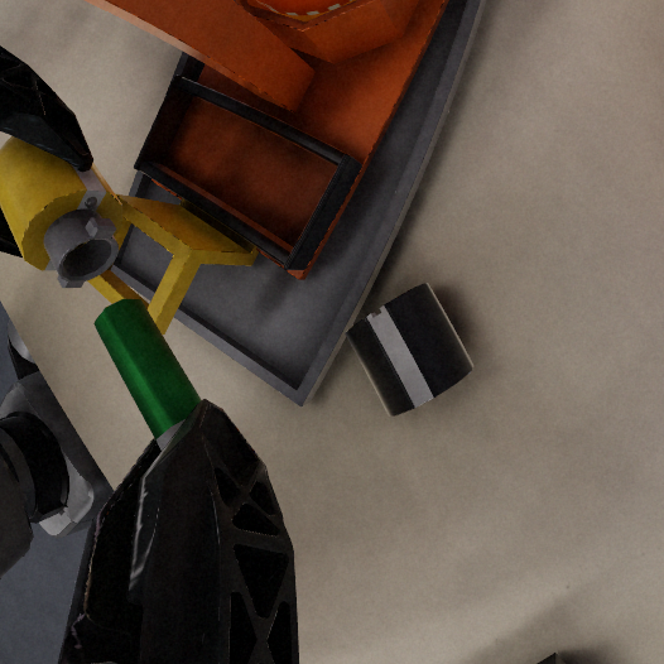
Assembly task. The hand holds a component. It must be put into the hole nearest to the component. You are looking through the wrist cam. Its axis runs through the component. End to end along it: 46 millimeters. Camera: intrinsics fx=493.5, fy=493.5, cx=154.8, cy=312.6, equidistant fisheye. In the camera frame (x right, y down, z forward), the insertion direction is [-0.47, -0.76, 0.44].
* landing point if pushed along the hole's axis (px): [84, 255]
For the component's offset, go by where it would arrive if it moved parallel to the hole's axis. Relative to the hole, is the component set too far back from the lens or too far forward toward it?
Too far forward toward the lens, 3.1 mm.
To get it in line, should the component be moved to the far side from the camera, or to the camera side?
To the far side from the camera, 3.1 mm.
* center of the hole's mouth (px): [88, 260]
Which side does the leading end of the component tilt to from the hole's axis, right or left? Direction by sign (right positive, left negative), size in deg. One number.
0
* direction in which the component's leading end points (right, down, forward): [-0.46, -0.76, 0.45]
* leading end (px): [117, 314]
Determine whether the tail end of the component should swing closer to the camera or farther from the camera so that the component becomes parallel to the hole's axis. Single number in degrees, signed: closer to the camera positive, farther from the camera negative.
0
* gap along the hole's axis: 22.3 mm
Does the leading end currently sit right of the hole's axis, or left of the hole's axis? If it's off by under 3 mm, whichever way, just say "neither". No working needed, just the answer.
neither
